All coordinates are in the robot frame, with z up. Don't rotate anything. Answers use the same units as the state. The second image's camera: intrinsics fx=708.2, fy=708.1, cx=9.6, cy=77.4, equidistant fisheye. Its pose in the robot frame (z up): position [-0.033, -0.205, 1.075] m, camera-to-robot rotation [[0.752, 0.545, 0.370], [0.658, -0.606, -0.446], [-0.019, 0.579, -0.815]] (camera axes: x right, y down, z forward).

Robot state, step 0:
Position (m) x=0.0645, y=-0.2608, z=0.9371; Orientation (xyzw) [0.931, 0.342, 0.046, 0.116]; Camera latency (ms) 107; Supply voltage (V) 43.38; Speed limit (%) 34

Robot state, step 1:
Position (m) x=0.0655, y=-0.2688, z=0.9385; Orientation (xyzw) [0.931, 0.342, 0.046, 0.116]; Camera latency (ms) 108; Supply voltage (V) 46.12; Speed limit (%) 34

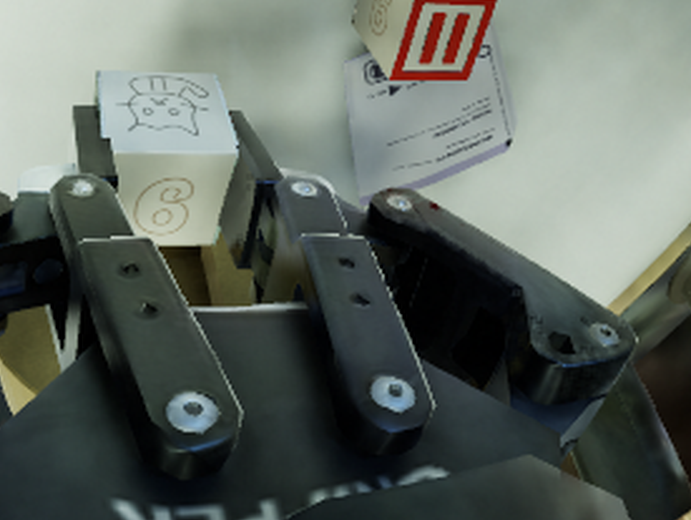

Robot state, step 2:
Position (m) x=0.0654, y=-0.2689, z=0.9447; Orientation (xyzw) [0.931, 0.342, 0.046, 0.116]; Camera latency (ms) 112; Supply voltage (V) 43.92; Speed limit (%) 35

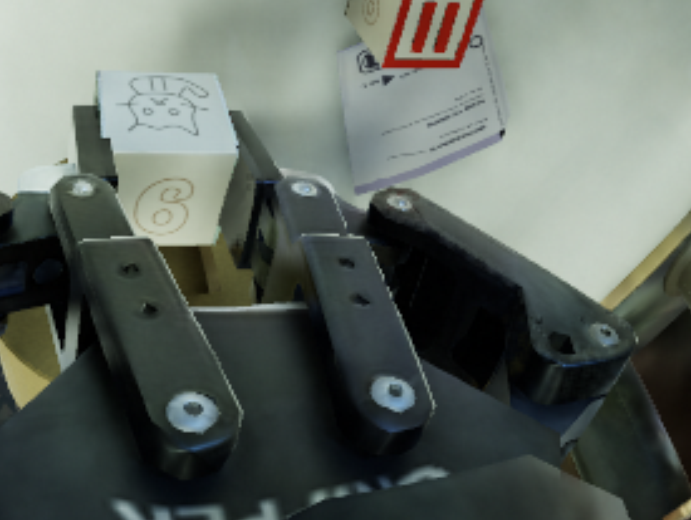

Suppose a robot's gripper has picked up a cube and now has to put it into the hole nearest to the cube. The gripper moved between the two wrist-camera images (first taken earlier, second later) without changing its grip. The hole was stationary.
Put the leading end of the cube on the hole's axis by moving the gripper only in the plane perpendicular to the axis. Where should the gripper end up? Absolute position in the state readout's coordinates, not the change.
x=0.0660, y=-0.2682, z=0.9412
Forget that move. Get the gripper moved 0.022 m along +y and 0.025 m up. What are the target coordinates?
x=0.0654, y=-0.2469, z=0.9697
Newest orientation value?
[0.931, 0.342, 0.046, 0.116]
